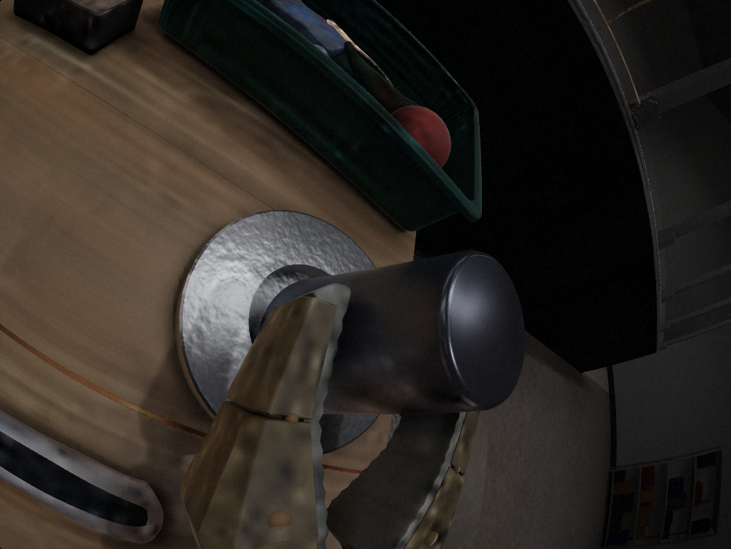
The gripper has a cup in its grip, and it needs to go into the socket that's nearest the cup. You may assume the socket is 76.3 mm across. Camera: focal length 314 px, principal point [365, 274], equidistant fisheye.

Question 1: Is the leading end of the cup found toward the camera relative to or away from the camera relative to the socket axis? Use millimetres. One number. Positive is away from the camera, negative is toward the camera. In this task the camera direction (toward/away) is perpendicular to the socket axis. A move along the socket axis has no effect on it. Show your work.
Leading end at [323, 345], socket at [310, 326]
Gap along the axis ≈ 10.9 mm
Pushed straight in, it lands at [312, 348]
Its miss has a component of 3.8 px toward the camera
Scale that way ≈ 1.46 px/mm
Offset = 3.8 / 1.46 = 2.6 mm
Final answer: -2.6
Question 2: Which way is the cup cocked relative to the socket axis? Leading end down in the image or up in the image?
Up
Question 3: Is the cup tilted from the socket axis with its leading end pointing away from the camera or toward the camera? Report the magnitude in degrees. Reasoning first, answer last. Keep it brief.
Leading end at [323, 345]
50 mm back along its center line: [381, 341]
If it were straight, that would be at [387, 330]
The difference has a component of 8.2 px toward the camera
At about 1.68 px/mm, that's 8.2 / 1.68 = 4.9 mm
Its rear end leans asin(4.9 / 50) = 6° that way, so its leading end points away from the camera
Final answer: Away, 6°
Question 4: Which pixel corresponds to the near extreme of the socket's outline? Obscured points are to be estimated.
[251, 341]
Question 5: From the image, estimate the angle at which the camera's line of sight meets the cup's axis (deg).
29°
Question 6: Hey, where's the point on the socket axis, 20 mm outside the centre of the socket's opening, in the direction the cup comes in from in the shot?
[329, 320]
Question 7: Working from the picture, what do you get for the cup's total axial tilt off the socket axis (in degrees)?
7°
